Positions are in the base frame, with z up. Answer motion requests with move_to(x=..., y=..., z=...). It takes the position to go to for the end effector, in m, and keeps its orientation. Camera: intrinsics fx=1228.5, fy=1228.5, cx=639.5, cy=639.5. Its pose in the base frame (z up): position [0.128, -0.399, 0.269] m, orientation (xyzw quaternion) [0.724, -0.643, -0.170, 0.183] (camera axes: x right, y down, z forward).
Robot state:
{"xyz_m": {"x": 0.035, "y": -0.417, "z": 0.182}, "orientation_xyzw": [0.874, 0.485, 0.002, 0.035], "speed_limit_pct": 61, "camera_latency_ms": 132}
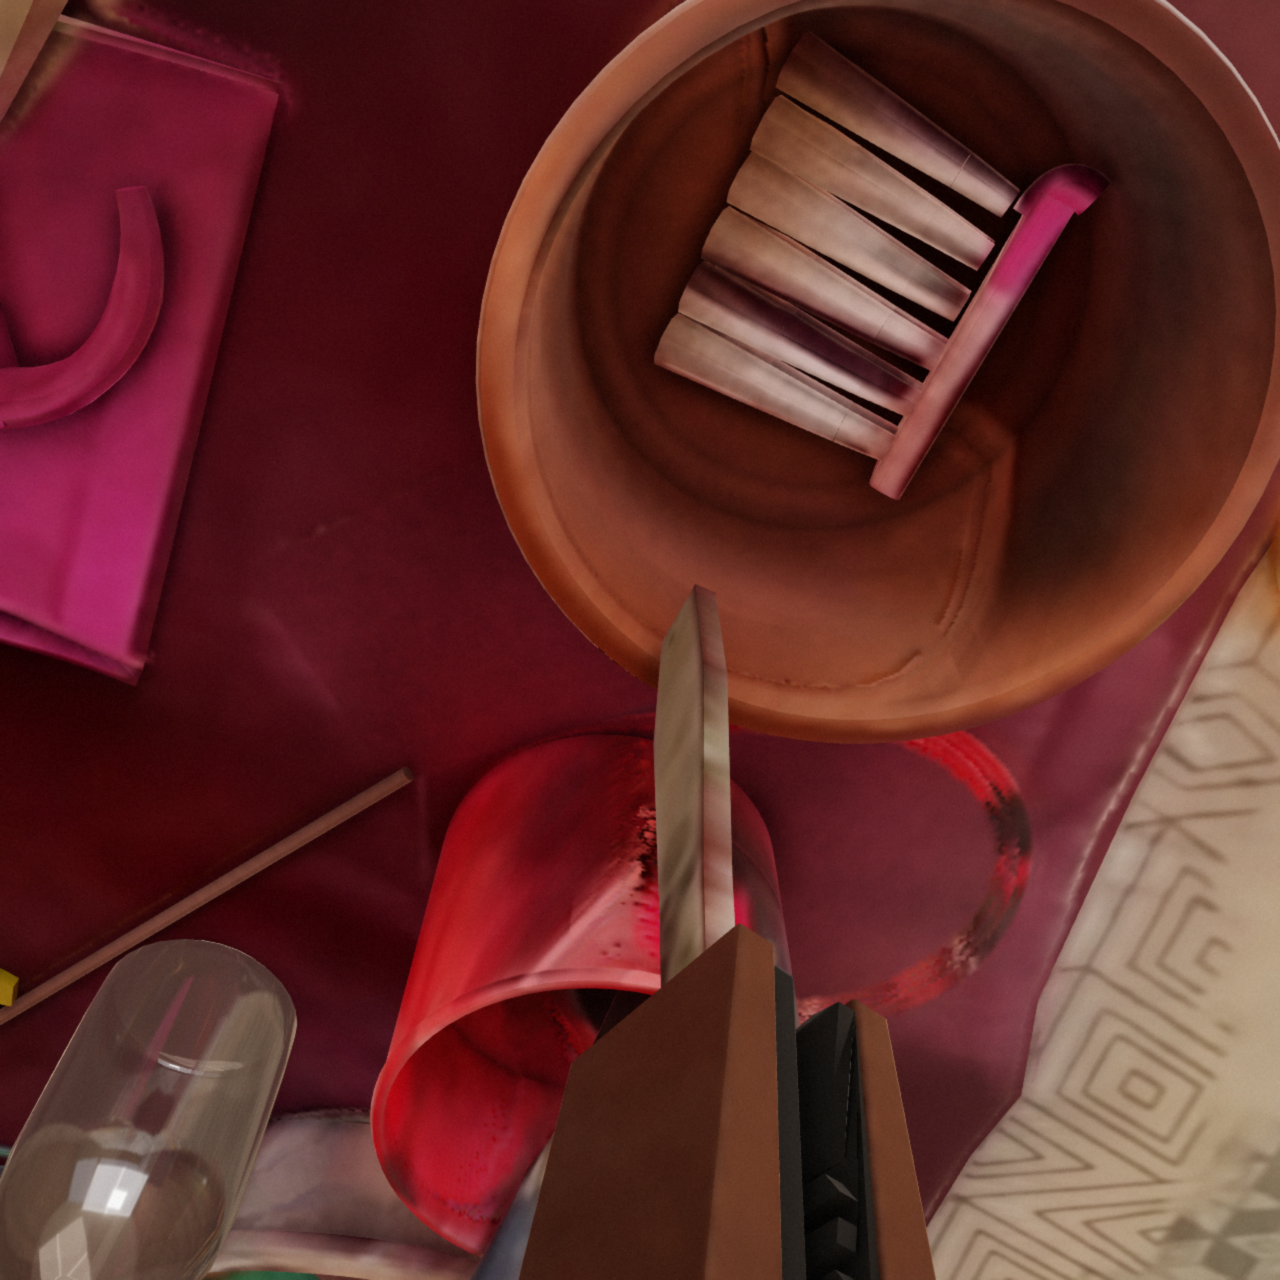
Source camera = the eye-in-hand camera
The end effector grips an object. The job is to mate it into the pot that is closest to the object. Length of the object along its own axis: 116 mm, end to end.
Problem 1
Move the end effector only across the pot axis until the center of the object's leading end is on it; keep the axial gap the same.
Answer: move_to(x=0.074, y=-0.443, z=0.182)
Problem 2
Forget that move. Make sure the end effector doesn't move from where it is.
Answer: move_to(x=0.035, y=-0.417, z=0.182)
